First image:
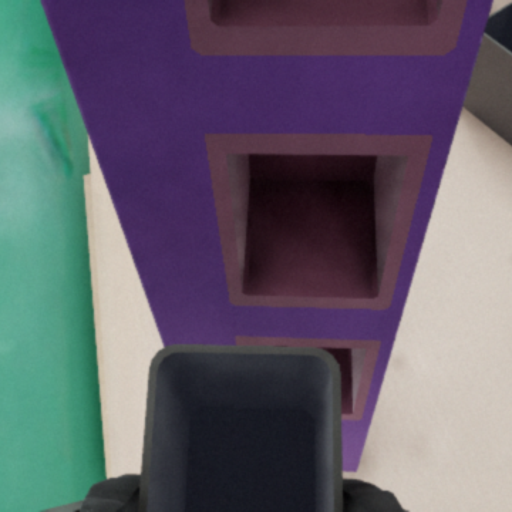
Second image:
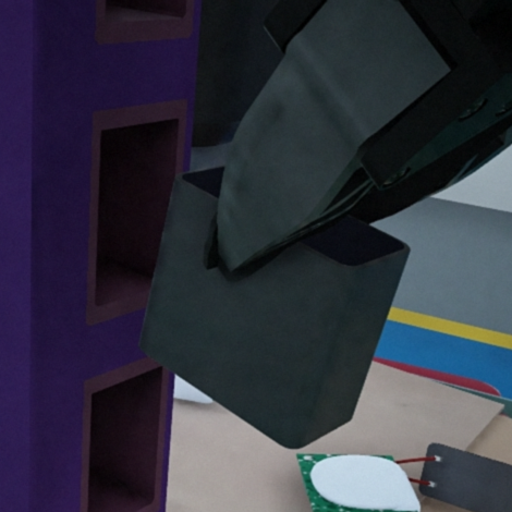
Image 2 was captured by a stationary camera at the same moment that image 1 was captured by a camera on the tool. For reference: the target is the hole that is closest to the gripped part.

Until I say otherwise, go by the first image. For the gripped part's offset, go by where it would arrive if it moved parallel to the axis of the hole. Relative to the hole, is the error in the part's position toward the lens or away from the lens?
Away from the lens

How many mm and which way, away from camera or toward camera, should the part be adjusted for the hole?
2.0 mm toward the camera.

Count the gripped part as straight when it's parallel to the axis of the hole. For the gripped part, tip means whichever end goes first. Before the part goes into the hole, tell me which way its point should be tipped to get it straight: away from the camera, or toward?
Away

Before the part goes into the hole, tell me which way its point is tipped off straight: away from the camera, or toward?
Toward

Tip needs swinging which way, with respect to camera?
Away from the camera.

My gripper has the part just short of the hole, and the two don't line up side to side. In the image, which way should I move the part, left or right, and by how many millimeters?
Right, 10.9 mm
